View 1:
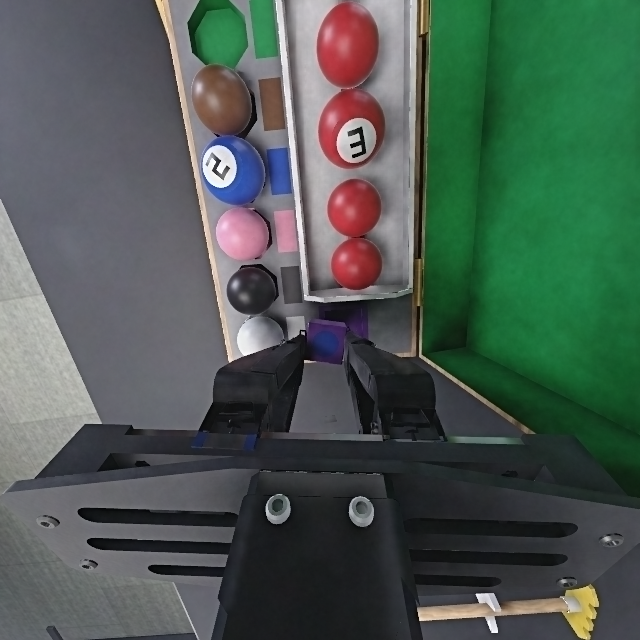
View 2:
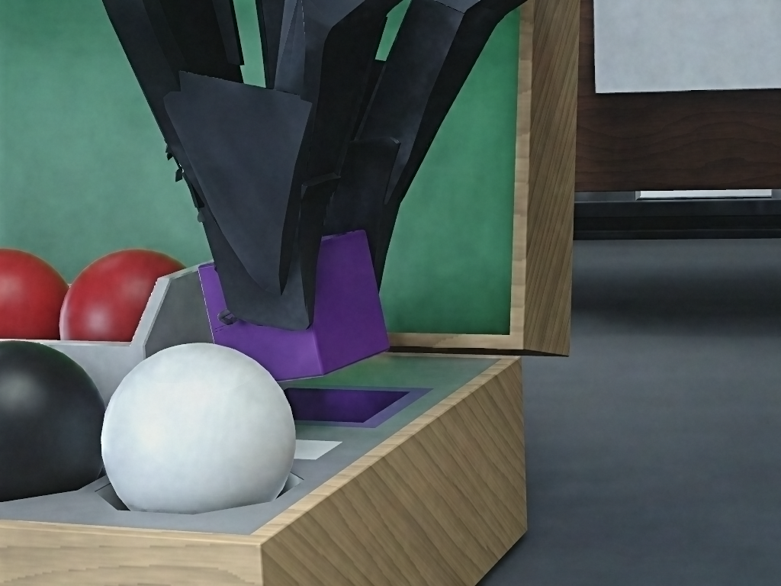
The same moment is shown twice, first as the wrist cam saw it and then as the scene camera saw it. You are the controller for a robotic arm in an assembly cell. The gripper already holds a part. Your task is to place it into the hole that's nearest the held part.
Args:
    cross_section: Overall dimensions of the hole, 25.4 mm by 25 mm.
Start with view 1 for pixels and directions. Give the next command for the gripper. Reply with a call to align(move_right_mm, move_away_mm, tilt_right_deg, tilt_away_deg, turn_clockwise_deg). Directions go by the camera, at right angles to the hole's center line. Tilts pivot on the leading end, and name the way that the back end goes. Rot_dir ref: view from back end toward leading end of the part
align(12.3, -2.5, -1, 10, -11)
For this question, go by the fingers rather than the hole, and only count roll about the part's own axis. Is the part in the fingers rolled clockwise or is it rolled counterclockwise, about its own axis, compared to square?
Clockwise
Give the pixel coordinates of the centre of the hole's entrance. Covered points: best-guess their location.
(343, 327)
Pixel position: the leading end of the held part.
(325, 337)
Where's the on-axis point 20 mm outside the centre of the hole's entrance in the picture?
(345, 338)
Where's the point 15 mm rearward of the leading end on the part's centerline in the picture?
(325, 341)
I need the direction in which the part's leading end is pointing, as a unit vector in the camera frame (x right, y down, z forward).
[0.03, -0.11, 0.99]
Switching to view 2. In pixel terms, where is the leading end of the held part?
(308, 369)
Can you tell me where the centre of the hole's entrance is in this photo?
(324, 404)
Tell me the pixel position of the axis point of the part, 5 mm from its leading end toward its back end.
(302, 341)
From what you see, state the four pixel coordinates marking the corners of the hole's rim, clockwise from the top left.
(232, 417), (290, 387), (411, 391), (361, 423)
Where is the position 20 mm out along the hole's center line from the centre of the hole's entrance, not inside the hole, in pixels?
(318, 297)
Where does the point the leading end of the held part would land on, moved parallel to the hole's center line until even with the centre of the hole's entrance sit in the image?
(310, 420)
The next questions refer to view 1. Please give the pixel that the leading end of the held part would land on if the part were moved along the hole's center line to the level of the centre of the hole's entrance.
(325, 332)
